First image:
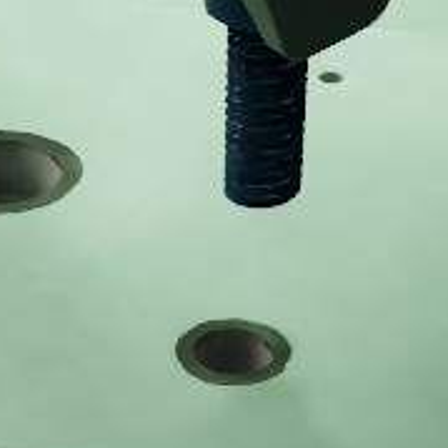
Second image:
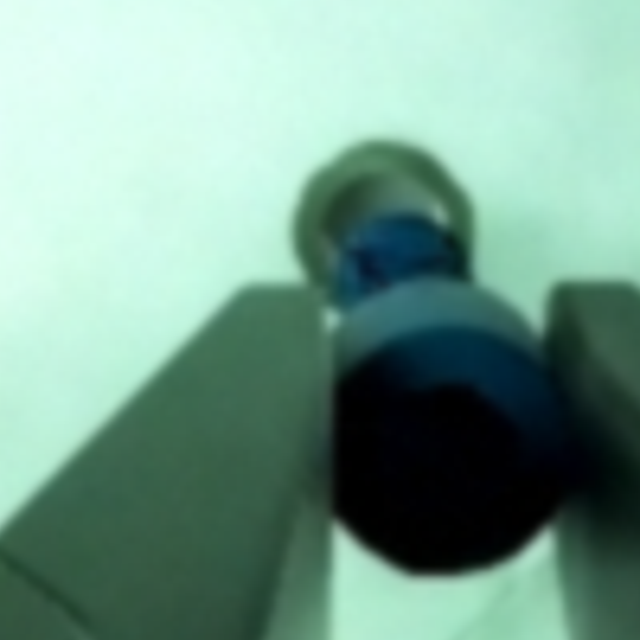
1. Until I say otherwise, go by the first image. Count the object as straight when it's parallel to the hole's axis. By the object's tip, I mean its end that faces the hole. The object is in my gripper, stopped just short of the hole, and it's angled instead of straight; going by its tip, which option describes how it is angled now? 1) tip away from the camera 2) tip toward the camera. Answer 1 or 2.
1
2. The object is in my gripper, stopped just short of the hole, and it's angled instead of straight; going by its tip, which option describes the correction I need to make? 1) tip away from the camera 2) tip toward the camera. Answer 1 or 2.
2
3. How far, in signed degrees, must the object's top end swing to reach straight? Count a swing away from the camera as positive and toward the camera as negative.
+3°
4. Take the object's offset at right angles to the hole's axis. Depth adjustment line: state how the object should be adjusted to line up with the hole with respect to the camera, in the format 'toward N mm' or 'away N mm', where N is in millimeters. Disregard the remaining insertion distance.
toward 1.1 mm
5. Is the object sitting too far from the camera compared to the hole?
Yes
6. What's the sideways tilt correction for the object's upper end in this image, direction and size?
Right, 2°
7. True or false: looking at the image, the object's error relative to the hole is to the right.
True
